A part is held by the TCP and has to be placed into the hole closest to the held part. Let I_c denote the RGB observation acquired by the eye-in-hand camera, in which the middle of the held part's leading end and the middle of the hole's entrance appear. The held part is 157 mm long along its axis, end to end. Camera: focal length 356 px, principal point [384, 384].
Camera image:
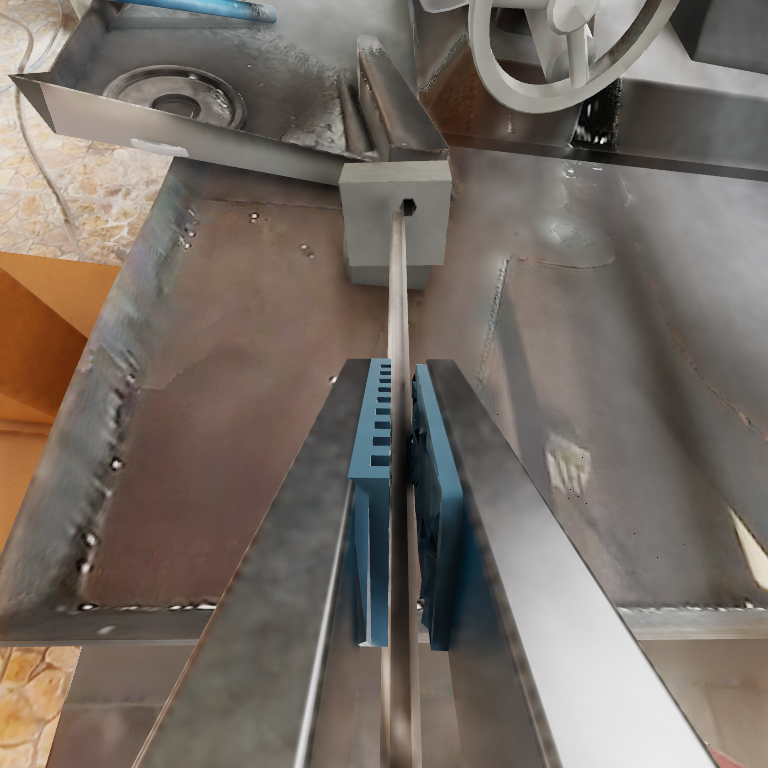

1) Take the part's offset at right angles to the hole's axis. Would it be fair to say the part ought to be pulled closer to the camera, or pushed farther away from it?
pushed
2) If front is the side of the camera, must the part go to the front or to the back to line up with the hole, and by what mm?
To the back, 1.8 mm.
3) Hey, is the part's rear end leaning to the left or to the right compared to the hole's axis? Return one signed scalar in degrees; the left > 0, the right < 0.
-1
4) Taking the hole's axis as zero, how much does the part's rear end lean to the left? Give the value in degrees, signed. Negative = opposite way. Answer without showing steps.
-1
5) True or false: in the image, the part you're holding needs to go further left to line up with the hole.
False
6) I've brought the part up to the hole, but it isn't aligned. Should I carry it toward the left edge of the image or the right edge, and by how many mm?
The right edge, 4.2 mm
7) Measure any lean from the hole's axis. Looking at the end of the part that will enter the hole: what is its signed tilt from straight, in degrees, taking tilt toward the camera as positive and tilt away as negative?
2°
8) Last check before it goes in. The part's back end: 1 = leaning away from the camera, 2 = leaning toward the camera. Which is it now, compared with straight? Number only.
1
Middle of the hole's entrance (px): [408, 207]
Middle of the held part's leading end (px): [397, 218]
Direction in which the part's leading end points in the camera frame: [0.02, -0.78, 0.63]
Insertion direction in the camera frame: [0.04, -0.76, 0.65]
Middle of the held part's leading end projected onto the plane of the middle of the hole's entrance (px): [398, 203]
